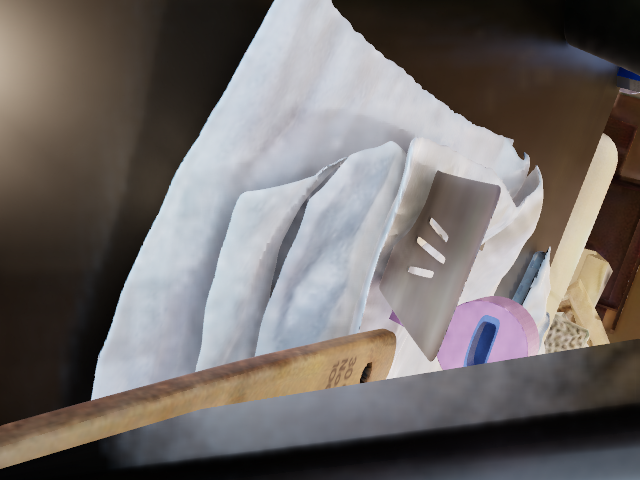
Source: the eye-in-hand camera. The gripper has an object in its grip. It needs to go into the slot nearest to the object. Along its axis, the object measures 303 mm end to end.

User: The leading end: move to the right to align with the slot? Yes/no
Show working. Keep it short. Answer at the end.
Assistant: Leading end at (382, 361), slot at (480, 347)
Gap along the axis ≈ 102.6 mm
Pushed straight in, it lands at (464, 328)
Its miss has a component of 16.2 px to the left
Scale that way ≈ 2.32 px/mm
Offset = 16.2 / 2.32 = 7.0 mm
Answer: Yes
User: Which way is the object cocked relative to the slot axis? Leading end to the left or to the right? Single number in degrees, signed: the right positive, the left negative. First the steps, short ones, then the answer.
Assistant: Leading end at (382, 361)
50 mm back along its center line: (308, 386)
If it were straight, that would be at (313, 389)
The difference has a component of 5.6 px to the left
At about 3.63 px/mm, that's 5.6 / 3.63 = 1.5 mm
Its back end leans asin(1.5 / 50) = 2° that way, so its leading end points to the right
Answer: 2
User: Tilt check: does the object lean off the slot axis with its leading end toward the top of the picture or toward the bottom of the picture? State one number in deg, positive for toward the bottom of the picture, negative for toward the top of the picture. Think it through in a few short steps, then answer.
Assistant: Leading end at (382, 361)
50 mm back along its center line: (308, 386)
If it were straight, that would be at (313, 389)
The difference has a component of 1.8 px toward the top of the picture
At about 4.01 px/mm, that's 1.8 / 4.01 = 0.4 mm
Its back end leans asin(0.4 / 50) = 0° that way
Answer: 0
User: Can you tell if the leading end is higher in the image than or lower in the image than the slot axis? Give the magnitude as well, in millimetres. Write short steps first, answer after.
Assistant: Leading end at (382, 361), slot at (480, 347)
Gap along the axis ≈ 102.6 mm
Pushed straight in, it lands at (464, 328)
Its miss has a component of 18.2 px toward the top of the picture
Scale that way ≈ 2.34 px/mm
Offset = 18.2 / 2.34 = 7.8 mm
Answer: 7.8 mm higher
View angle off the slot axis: 15 degrees
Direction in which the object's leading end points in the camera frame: [0.44, 0.01, 0.90]
